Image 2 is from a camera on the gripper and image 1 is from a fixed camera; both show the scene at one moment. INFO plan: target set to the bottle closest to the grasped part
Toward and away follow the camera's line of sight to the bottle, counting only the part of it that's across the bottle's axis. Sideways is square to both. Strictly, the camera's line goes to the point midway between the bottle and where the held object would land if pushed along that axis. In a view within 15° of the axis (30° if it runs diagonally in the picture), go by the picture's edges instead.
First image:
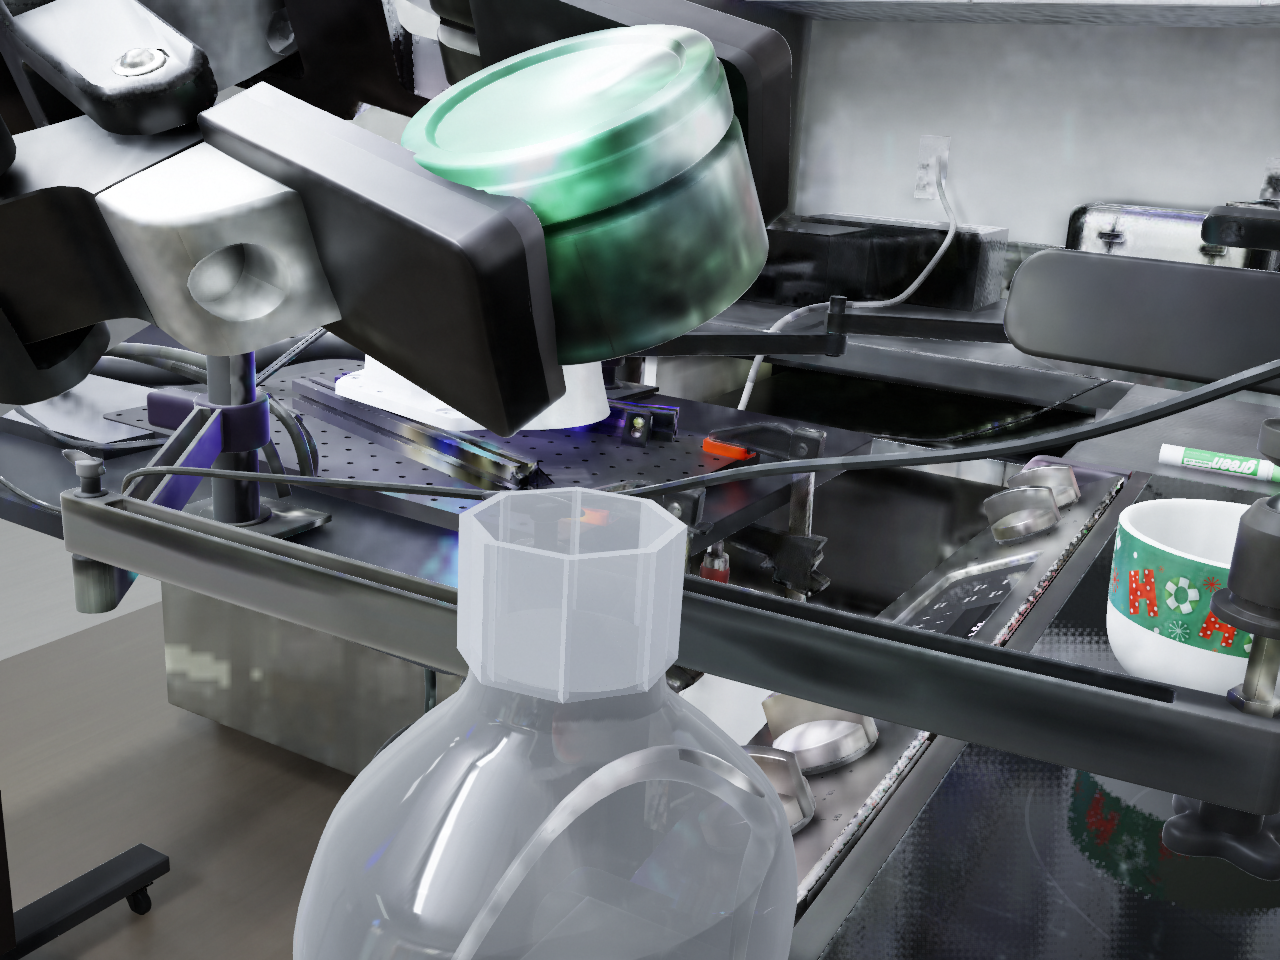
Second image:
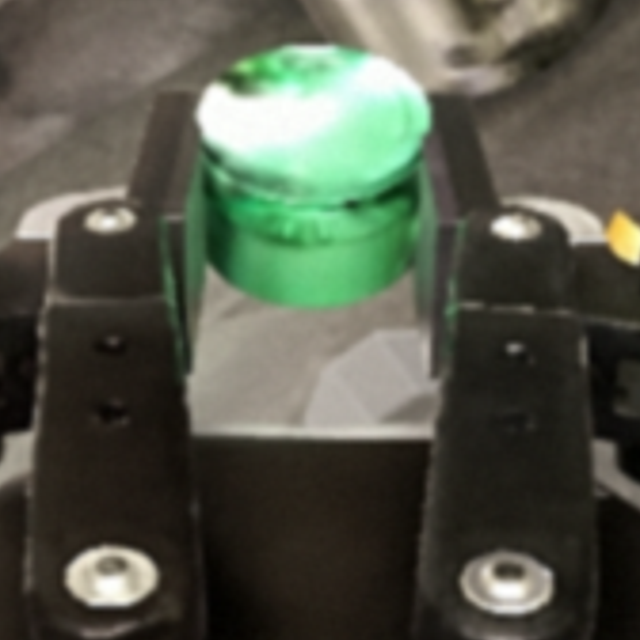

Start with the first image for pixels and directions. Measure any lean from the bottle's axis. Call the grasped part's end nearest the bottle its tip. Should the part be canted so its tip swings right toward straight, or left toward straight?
Left
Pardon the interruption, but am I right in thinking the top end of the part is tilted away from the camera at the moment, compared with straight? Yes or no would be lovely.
No
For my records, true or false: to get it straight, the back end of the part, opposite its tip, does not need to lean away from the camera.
False
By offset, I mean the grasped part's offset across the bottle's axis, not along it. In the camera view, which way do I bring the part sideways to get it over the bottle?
To the left
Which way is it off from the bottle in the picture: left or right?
Right
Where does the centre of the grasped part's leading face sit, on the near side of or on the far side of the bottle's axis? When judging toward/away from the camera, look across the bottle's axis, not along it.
Near side
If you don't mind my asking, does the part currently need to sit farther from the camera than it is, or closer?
farther
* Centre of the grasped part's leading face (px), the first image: (617, 280)
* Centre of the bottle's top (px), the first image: (573, 519)
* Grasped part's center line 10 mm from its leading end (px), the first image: (587, 188)
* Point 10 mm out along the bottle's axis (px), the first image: (576, 432)
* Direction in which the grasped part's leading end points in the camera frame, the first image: [0.27, 0.77, 0.58]
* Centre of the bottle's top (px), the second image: (380, 395)
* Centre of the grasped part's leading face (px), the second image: (311, 227)
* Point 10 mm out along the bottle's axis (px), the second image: (350, 355)
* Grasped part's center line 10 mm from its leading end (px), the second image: (311, 172)
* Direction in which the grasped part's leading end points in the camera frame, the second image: [0.01, 0.82, 0.57]
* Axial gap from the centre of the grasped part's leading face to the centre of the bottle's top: 27.8 mm
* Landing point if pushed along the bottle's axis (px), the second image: (397, 346)
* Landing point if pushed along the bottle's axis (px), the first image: (604, 545)
